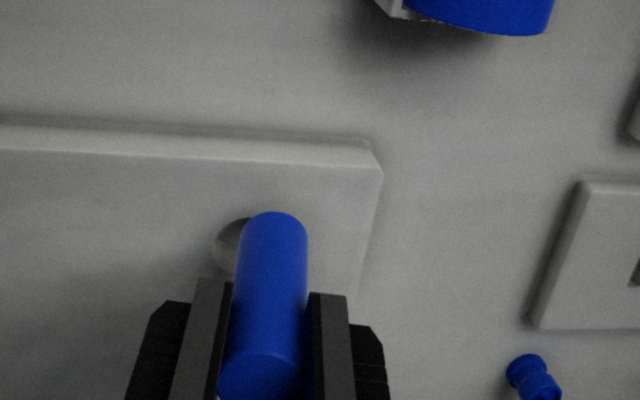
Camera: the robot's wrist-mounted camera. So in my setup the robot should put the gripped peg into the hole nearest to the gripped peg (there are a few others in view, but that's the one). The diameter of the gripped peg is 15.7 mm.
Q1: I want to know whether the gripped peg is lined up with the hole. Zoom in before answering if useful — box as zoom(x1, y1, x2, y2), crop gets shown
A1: zoom(100, 30, 470, 400)
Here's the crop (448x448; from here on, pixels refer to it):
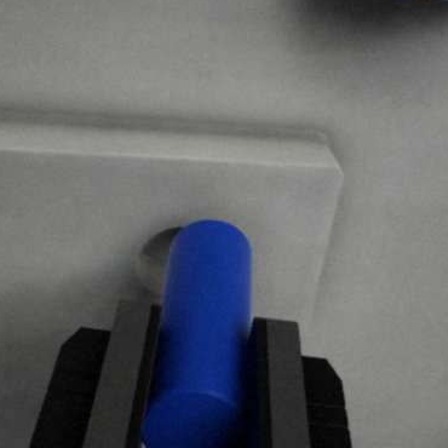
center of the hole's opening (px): (178, 262)
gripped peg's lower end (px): (211, 254)
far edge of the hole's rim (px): (187, 294)
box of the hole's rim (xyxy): [137, 228, 219, 296]
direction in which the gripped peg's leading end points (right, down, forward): [0.00, -0.48, 0.88]
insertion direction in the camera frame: [-0.22, -0.50, 0.84]
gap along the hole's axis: 11.5 mm
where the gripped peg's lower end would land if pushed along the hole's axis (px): (201, 223)

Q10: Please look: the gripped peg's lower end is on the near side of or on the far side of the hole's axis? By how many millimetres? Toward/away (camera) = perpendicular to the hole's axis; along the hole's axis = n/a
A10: near side, 7.9 mm

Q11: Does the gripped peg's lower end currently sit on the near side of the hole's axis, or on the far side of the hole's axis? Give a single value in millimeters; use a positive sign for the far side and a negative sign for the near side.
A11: -7.9

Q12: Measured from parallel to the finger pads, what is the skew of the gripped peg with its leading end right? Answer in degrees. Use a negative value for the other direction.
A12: +1

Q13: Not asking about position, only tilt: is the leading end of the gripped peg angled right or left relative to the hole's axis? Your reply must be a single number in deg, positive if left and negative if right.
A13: -12

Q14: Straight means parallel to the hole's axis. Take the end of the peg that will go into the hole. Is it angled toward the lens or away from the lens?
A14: Away from the lens

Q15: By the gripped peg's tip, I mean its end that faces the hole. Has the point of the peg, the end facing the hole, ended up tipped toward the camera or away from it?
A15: Away from it
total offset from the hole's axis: 10.2 mm
